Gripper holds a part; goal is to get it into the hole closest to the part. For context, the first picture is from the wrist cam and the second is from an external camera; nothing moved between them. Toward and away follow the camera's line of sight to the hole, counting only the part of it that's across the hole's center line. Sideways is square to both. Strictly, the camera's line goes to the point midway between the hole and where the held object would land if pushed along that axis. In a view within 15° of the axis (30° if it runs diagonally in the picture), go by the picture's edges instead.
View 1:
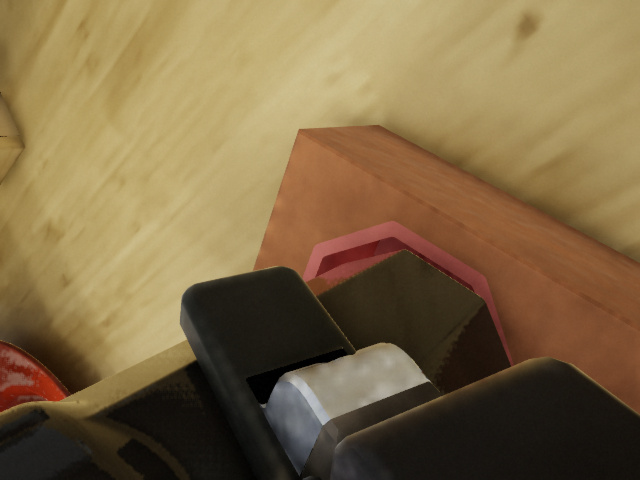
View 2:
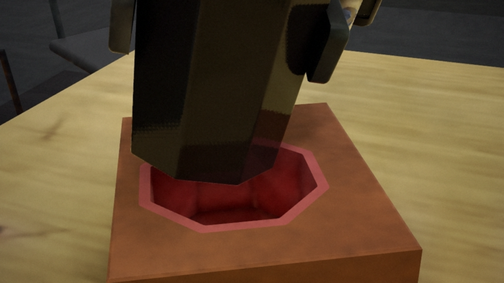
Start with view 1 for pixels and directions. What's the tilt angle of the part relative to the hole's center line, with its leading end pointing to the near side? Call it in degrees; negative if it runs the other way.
+11

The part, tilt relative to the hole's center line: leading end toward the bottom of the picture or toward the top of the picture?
up

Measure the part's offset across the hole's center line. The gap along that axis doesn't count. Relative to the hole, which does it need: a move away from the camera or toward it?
away

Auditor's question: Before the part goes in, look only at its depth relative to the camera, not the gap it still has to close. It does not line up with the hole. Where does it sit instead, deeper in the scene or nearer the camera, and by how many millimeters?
Nearer the camera, 12.3 mm
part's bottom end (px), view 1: [413, 348]
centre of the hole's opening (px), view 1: [388, 348]
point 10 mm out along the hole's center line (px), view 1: [369, 361]
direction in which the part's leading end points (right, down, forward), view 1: [0.65, -0.36, 0.67]
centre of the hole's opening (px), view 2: [231, 176]
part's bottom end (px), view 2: [201, 148]
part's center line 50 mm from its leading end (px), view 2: [226, 15]
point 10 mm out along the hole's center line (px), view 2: [230, 151]
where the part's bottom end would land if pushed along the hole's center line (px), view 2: [202, 167]
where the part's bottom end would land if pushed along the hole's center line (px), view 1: [427, 337]

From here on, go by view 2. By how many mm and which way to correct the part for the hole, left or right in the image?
10.4 mm right

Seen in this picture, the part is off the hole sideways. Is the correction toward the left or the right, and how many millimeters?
Toward the right, 10.4 mm
